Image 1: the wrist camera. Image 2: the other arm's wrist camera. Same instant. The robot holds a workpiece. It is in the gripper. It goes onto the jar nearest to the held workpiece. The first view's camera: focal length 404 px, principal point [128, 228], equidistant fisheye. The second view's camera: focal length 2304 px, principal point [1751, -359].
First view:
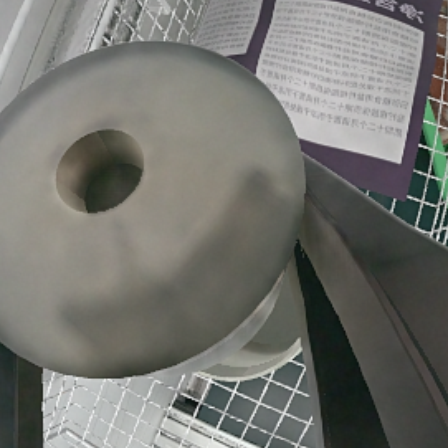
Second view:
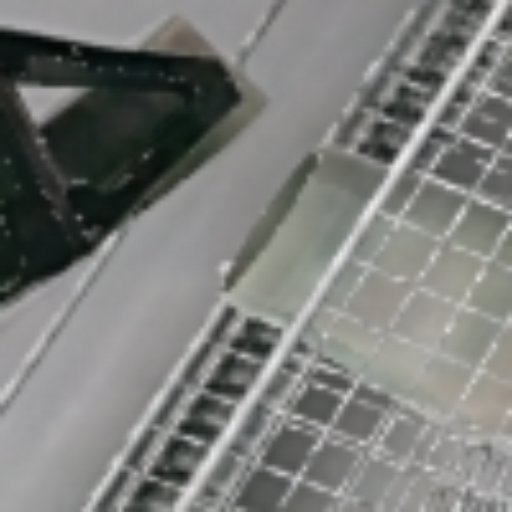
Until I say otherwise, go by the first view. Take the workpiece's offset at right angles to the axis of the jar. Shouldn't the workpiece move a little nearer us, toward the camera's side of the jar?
Yes
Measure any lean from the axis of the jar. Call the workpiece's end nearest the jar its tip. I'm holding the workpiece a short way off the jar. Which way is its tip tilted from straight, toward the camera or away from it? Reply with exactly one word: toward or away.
away
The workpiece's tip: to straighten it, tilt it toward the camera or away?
Toward, by 11°.
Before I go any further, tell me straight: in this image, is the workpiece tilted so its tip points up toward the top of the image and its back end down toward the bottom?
No
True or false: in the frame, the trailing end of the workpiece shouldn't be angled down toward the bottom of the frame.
False
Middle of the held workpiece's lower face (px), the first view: [162, 253]
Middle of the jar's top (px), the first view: [228, 294]
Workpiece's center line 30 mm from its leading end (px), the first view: [114, 190]
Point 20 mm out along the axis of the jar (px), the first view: [205, 300]
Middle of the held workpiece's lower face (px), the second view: [190, 162]
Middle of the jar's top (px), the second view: [270, 219]
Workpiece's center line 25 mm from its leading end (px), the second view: [120, 100]
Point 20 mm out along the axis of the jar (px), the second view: [197, 189]
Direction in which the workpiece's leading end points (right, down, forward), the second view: [0.55, 0.77, 0.34]
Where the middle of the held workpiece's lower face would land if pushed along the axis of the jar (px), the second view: [277, 199]
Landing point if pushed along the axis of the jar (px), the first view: [199, 257]
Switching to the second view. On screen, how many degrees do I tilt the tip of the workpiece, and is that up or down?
18°, up
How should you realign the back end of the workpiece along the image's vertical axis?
Tilt it down
